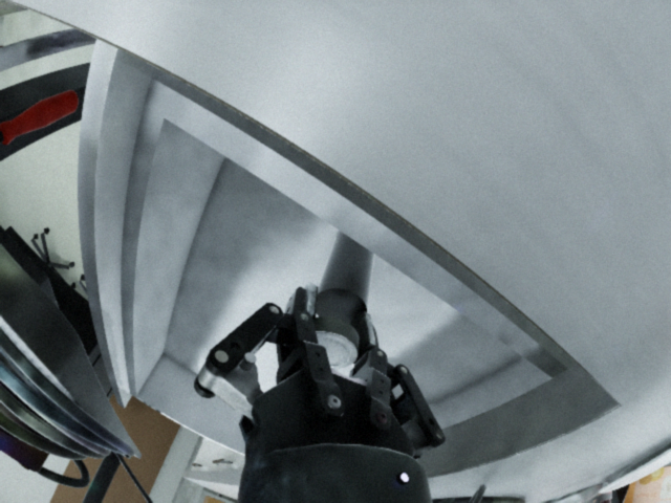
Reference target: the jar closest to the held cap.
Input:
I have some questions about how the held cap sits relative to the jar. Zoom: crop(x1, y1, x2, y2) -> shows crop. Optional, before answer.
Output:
crop(260, 240, 400, 380)
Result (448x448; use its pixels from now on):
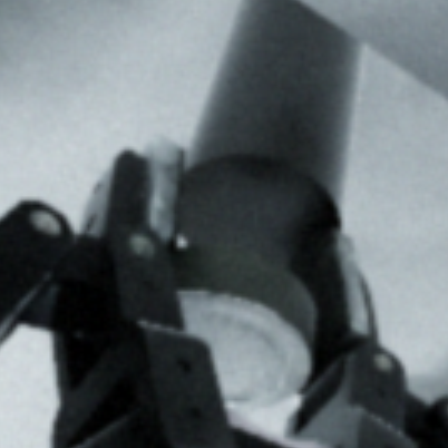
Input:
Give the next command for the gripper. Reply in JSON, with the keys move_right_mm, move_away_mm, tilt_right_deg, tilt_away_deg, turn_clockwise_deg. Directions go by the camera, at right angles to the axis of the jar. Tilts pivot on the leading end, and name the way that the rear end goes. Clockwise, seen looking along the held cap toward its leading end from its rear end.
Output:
{"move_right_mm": 3.1, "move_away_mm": 3.6, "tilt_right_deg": -4, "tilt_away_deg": 0, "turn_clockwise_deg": 0}
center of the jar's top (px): (254, 219)
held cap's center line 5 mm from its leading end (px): (214, 328)
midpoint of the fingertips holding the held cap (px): (233, 208)
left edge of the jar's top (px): (168, 198)
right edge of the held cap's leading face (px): (313, 327)
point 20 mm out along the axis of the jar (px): (238, 285)
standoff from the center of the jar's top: 30 mm
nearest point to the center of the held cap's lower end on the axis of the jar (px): (229, 323)
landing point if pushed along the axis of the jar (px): (243, 206)
